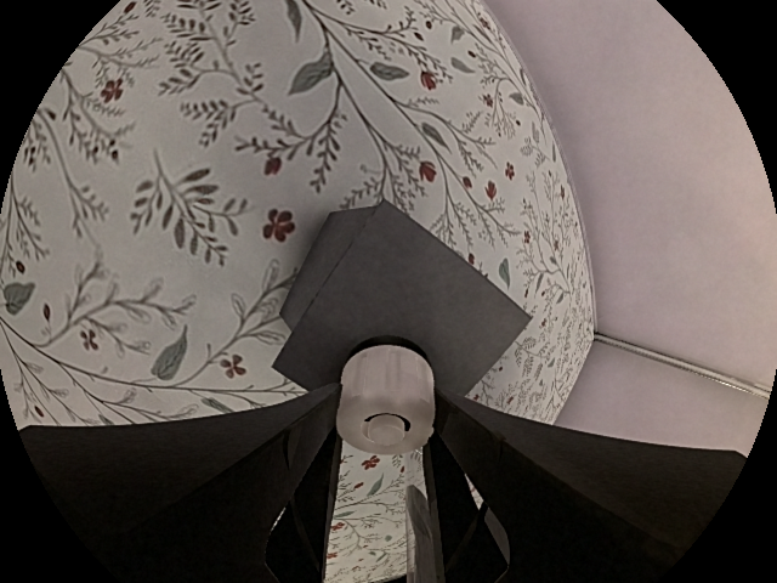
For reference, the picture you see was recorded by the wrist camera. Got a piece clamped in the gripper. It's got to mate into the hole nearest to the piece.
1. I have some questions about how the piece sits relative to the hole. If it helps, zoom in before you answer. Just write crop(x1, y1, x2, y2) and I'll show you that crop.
crop(290, 260, 490, 460)
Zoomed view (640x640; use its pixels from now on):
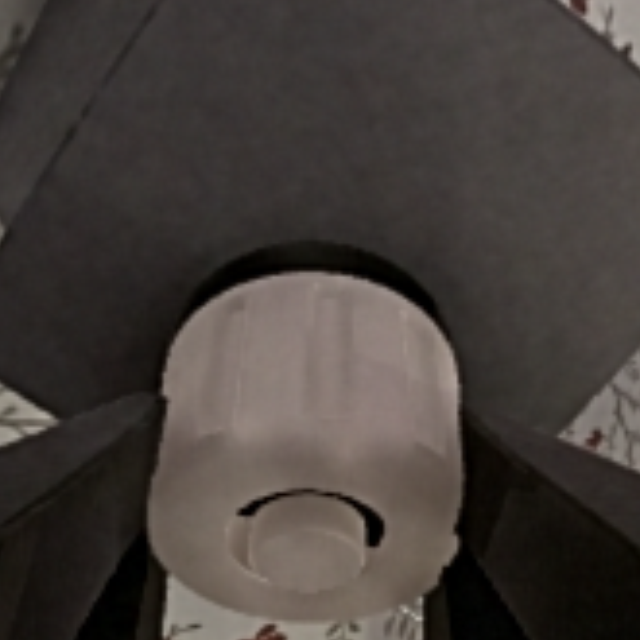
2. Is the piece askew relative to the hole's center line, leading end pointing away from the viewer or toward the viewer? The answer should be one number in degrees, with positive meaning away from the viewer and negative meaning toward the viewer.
-9
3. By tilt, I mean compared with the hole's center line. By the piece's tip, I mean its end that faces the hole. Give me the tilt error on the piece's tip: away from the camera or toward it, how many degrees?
Toward the camera, 9°
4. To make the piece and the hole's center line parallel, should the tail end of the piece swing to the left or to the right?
Right
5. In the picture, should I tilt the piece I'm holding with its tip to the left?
Yes
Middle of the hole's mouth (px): (309,371)
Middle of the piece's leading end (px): (310,390)
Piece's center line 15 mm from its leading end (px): (308,507)
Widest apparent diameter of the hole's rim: 287 px
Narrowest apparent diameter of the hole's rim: 240 px
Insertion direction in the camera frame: [-0.02, -0.24, 0.97]
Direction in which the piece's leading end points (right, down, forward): [0.01, -0.40, 0.92]
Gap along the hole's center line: 3.2 mm
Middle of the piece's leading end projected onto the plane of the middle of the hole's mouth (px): (310,372)
